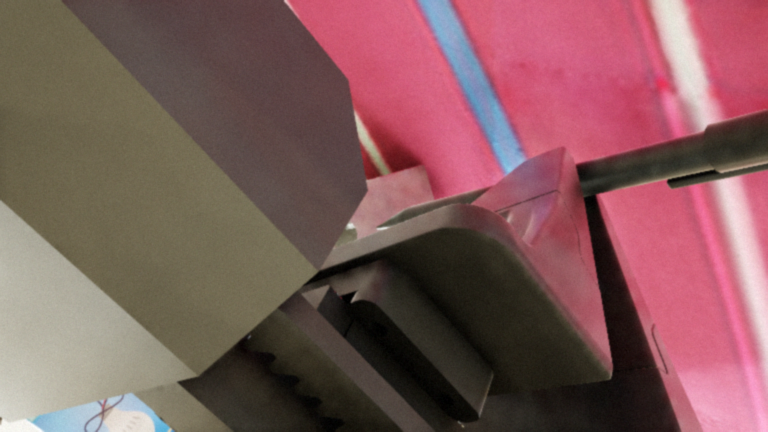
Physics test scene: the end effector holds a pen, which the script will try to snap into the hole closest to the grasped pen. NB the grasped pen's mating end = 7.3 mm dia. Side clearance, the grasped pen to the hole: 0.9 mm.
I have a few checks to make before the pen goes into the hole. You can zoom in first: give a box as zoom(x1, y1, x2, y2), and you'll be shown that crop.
zoom(300, 170, 420, 290)
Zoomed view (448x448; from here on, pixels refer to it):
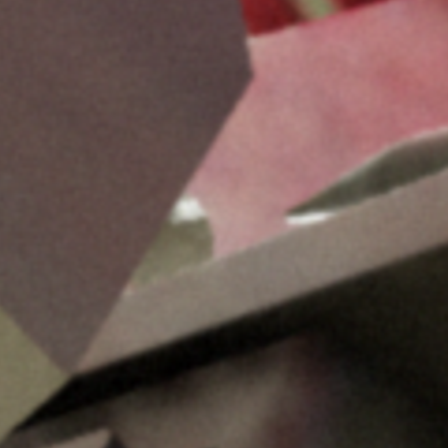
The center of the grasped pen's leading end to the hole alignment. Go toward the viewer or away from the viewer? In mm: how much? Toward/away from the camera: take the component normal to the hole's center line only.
Toward, 3 mm
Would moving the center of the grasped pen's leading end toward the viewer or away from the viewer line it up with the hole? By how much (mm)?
Toward, 3 mm
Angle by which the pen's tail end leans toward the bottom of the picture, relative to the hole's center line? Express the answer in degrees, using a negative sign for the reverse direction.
-1
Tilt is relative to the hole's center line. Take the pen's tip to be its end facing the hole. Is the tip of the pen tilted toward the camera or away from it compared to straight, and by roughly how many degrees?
Toward the camera, 6°
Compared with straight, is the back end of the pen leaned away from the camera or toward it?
Away from the camera
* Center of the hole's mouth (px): [165, 242]
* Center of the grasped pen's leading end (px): [288, 217]
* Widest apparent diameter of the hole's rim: 114 px
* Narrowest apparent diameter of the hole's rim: 97 px
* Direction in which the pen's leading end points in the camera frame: [-0.62, 0.16, 0.77]
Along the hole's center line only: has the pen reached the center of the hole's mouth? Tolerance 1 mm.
No
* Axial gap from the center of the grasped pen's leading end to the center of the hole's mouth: 13 mm
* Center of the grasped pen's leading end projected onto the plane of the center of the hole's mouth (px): [200, 235]
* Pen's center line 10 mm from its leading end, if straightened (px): [359, 202]
